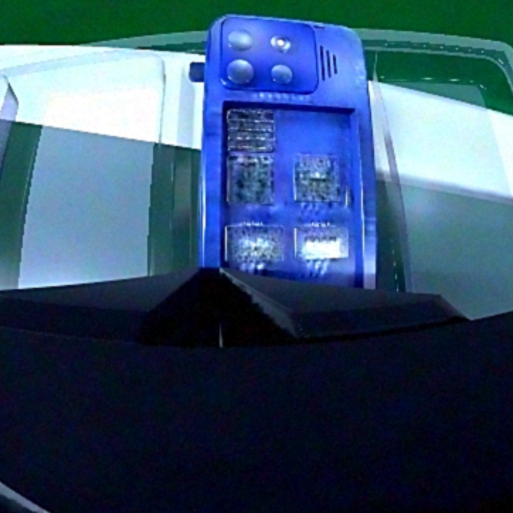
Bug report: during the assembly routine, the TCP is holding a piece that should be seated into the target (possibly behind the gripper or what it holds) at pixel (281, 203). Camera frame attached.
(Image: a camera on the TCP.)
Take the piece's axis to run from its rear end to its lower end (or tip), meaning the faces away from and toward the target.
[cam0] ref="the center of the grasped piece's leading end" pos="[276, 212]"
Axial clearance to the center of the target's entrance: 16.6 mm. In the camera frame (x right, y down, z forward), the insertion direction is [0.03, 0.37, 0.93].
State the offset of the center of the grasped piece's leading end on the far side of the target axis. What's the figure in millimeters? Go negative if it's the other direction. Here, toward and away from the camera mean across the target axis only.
-8.7
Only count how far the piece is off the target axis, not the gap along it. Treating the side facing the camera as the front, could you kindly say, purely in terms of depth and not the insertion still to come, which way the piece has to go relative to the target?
Toward the back
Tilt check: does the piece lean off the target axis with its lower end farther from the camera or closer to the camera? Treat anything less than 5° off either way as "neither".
Farther
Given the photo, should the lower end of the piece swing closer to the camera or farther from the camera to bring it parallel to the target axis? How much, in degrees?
10° closer
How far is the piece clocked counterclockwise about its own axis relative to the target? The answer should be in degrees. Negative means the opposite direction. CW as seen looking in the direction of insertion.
-2
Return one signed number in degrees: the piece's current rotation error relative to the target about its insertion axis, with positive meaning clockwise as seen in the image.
2
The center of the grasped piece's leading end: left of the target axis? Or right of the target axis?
Left
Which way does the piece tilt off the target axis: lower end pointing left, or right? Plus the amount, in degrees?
11° left
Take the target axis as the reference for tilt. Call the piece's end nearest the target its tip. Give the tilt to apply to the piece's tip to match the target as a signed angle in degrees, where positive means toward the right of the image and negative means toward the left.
+11°
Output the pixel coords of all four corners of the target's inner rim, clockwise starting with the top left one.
[182, 46], [354, 41], [404, 403], [172, 418]
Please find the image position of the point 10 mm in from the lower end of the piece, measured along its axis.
[282, 210]
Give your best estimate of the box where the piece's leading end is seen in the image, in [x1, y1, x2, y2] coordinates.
[188, 35, 361, 400]
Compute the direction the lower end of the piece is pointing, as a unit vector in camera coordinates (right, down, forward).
[-0.12, 0.16, 0.98]
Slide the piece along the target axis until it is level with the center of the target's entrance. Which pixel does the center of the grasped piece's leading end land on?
[273, 224]
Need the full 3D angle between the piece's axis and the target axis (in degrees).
15
